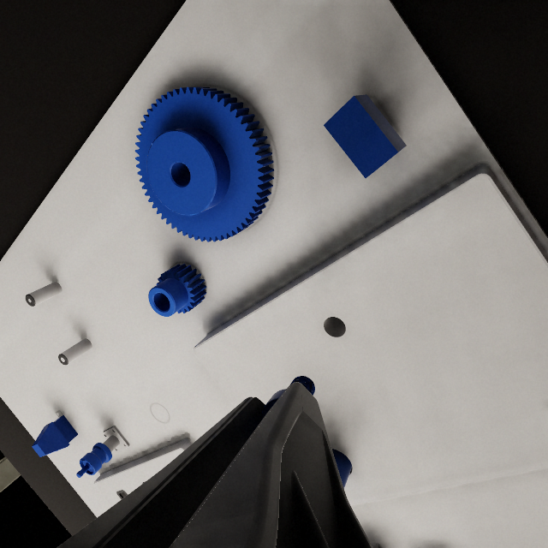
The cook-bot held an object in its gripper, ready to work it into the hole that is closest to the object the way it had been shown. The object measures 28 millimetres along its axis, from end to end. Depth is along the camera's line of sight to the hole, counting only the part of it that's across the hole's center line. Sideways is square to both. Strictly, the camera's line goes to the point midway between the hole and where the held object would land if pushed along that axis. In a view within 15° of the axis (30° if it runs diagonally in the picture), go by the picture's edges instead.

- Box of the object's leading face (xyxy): [291, 375, 315, 399]
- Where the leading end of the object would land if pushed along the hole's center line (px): [335, 334]
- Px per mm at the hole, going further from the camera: 2.1
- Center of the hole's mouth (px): [334, 327]
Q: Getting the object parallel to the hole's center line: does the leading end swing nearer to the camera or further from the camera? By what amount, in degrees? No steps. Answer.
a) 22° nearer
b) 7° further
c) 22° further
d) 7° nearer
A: a
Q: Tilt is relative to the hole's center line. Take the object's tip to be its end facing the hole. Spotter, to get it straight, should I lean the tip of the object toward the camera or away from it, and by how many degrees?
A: Toward the camera, 22°
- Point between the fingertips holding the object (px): [279, 398]
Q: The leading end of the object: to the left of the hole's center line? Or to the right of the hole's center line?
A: Right
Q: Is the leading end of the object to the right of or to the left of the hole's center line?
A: Right
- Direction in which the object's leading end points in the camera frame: [0.25, -0.07, 0.96]
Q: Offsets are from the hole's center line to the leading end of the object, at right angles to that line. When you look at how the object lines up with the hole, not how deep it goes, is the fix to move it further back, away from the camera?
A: No
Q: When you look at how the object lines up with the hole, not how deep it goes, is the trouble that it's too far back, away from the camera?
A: Yes
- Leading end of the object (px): [303, 387]
